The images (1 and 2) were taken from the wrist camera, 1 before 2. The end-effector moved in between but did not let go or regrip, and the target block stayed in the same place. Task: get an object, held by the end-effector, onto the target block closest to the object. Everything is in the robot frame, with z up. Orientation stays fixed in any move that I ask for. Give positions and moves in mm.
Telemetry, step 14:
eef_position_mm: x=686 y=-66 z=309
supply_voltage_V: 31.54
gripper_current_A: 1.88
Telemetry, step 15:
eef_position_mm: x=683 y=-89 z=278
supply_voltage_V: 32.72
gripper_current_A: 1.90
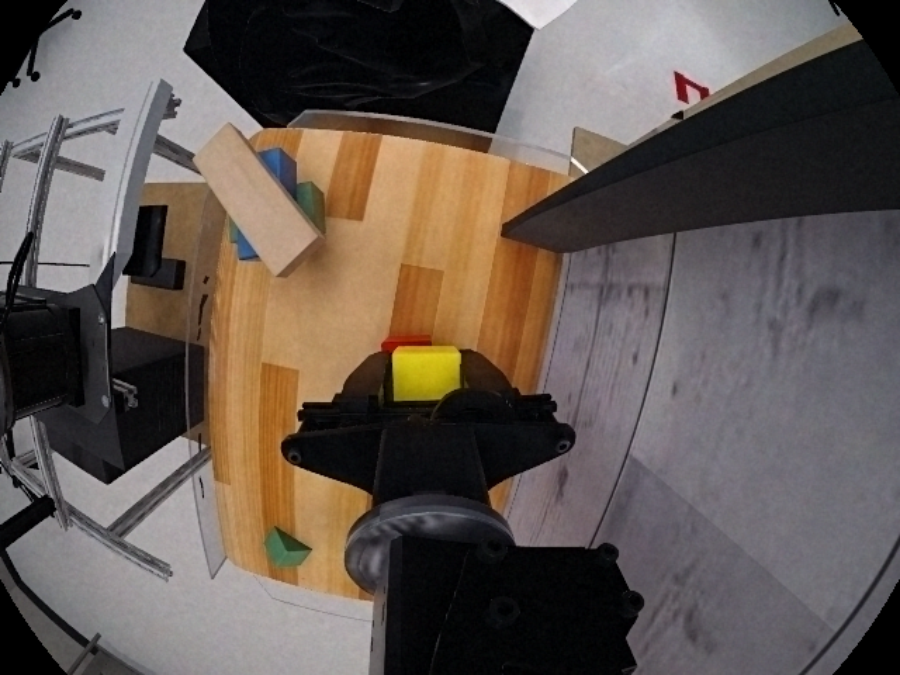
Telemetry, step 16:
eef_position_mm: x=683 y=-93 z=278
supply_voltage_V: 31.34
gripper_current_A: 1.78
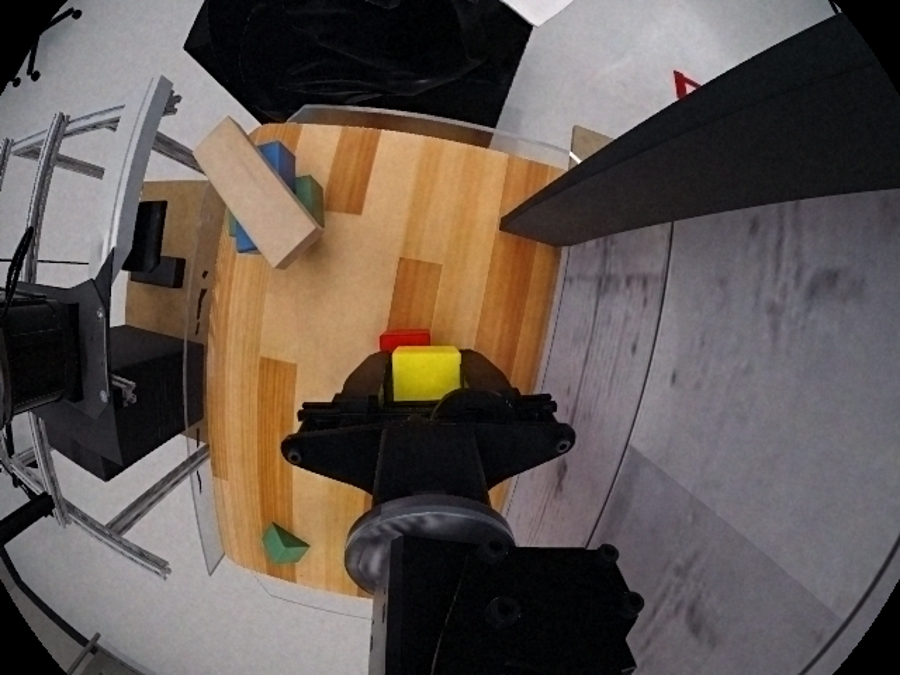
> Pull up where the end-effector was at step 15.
x=683 y=-89 z=278
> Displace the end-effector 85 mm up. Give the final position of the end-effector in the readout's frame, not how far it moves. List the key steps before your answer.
Now at x=683 y=-93 z=278
Move by x=0 y=0 z=85
x: 683 + 0 = 683
y: -93 + 0 = -93
z: 278 + 85 = 363
Answer: x=683 y=-93 z=363
